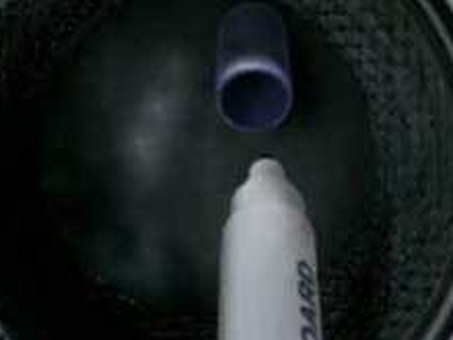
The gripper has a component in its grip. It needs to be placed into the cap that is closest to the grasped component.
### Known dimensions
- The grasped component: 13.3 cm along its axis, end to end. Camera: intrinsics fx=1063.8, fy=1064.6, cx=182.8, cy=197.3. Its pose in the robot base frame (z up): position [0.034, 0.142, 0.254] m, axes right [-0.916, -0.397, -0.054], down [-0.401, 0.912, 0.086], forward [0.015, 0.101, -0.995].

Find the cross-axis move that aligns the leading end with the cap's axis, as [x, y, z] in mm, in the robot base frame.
[1.1, 2.3, -1.0]
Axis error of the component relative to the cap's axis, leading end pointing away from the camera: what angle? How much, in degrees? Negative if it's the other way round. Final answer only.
3
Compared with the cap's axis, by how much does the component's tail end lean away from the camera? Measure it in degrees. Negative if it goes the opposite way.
-3
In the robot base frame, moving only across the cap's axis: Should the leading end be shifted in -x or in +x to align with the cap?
+x
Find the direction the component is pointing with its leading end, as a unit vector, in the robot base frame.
[0.19, -0.45, -0.87]
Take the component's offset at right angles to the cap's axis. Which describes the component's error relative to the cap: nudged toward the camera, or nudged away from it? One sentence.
It's nudged toward the camera.
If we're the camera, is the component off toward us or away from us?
toward us
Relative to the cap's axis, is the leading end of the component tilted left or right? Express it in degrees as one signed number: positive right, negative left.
1
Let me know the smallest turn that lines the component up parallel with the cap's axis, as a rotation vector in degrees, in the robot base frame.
[-2, -2, 0]
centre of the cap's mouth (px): (253, 100)
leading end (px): (266, 156)
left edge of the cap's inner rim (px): (220, 101)
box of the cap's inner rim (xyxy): [221, 71, 286, 127]
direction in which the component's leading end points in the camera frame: [0.05, -0.56, 0.82]
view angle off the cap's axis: 32°
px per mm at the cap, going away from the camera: 4.1
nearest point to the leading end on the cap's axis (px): (255, 164)
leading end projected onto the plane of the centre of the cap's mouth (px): (263, 92)
